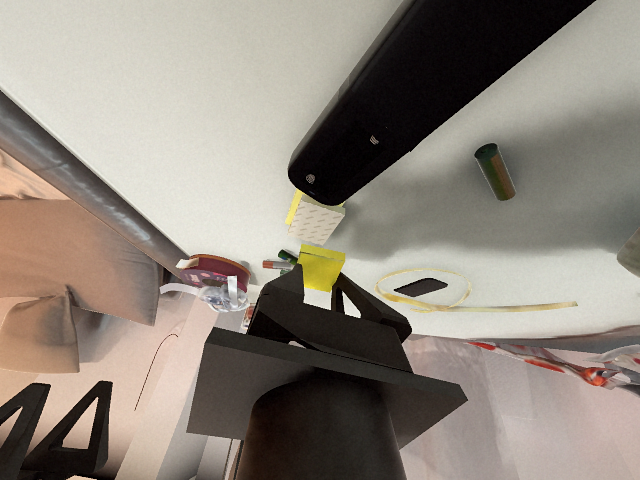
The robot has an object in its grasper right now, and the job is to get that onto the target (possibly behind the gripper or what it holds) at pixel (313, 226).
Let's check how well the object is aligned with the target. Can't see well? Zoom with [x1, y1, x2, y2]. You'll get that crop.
[260, 160, 400, 300]
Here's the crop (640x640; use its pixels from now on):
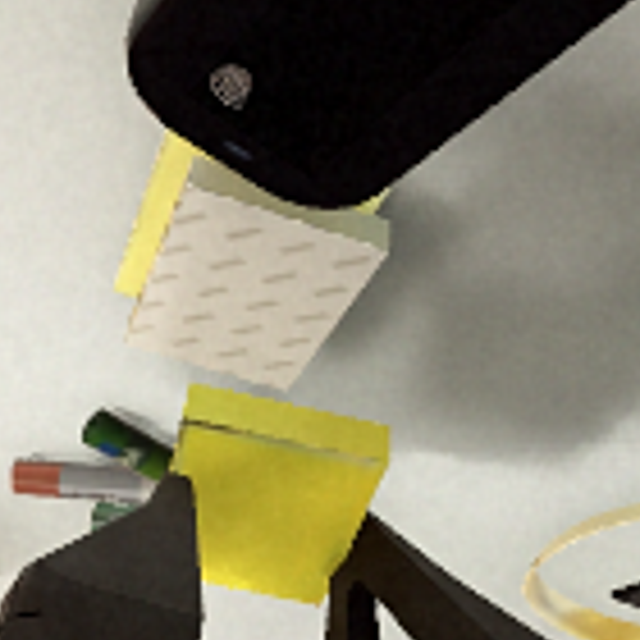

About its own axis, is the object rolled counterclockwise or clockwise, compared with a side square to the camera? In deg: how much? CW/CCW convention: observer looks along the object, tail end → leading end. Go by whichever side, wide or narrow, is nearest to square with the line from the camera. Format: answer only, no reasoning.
Clockwise, 7 degrees

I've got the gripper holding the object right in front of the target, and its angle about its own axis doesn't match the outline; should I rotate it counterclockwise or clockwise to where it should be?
Rotate it 9° clockwise.

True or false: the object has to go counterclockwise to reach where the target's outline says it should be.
False.

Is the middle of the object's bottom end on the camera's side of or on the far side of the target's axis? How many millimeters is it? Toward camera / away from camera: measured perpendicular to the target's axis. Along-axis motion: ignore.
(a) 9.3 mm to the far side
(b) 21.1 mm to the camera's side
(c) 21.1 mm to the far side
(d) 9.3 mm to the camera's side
c

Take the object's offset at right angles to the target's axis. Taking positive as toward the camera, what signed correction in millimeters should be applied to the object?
+21.1 mm

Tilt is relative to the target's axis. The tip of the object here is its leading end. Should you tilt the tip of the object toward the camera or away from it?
toward

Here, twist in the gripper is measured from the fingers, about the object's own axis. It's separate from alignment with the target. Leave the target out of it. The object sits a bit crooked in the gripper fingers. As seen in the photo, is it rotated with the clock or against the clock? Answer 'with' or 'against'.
against

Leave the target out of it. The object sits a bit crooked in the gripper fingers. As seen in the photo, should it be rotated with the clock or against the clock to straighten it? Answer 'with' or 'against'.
with
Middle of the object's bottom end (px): (263, 485)
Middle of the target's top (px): (243, 302)
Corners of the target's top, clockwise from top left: (186, 183), (388, 250), (286, 391), (124, 345)
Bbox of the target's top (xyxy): [124, 183, 388, 391]
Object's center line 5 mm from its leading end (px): (260, 507)
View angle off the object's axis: 52 degrees
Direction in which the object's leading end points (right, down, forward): [0.10, -0.69, 0.71]
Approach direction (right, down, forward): [0.11, -0.82, 0.56]
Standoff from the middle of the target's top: 26.7 mm
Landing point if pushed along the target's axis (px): (278, 370)
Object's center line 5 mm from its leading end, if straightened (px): (260, 509)
